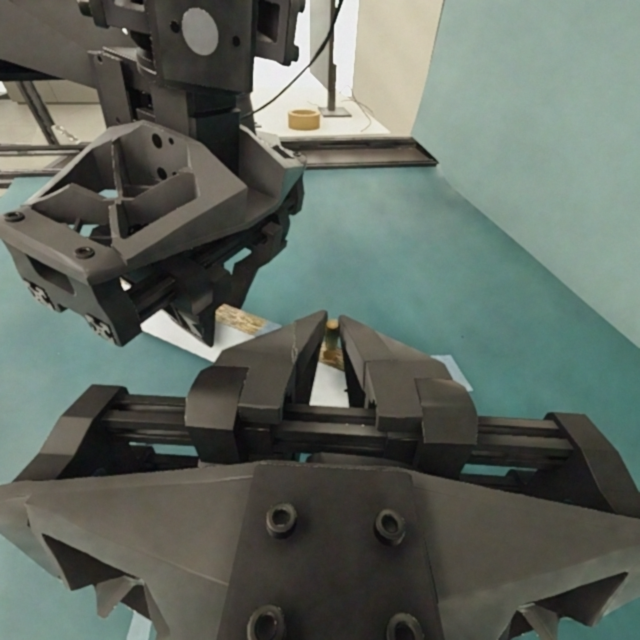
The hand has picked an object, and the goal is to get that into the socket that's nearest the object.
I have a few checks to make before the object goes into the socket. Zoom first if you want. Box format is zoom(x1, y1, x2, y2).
zoom(280, 280, 380, 380)
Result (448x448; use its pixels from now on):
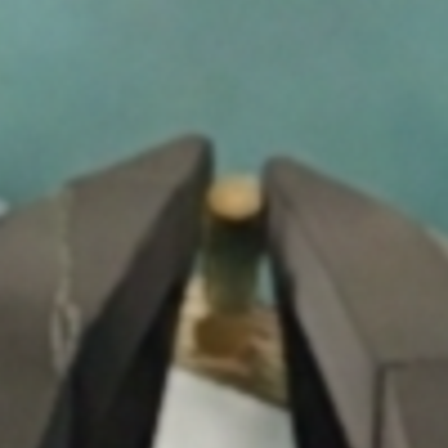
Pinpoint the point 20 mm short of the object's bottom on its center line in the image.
(234, 217)
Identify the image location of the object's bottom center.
(228, 299)
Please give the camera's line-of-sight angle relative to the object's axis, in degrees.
30°
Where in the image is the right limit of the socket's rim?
(251, 337)
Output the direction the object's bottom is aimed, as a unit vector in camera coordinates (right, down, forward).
[-0.01, 0.57, 0.82]
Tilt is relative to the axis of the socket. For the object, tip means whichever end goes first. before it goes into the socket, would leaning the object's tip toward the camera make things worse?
no
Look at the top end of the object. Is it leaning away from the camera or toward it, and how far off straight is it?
Toward the camera, 11 degrees
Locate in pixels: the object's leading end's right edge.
(255, 302)
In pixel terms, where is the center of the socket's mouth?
(221, 335)
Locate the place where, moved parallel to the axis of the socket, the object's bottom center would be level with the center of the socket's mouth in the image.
(226, 316)
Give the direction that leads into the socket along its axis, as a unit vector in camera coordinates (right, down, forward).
[-0.02, 0.71, 0.70]
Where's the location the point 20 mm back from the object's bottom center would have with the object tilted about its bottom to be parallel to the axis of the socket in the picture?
(236, 193)
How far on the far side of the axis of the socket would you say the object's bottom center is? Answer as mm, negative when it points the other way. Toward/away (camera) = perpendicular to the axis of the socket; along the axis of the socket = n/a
3.3
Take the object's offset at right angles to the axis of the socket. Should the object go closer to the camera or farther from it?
Closer
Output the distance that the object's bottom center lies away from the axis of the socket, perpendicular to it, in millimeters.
3.3 mm
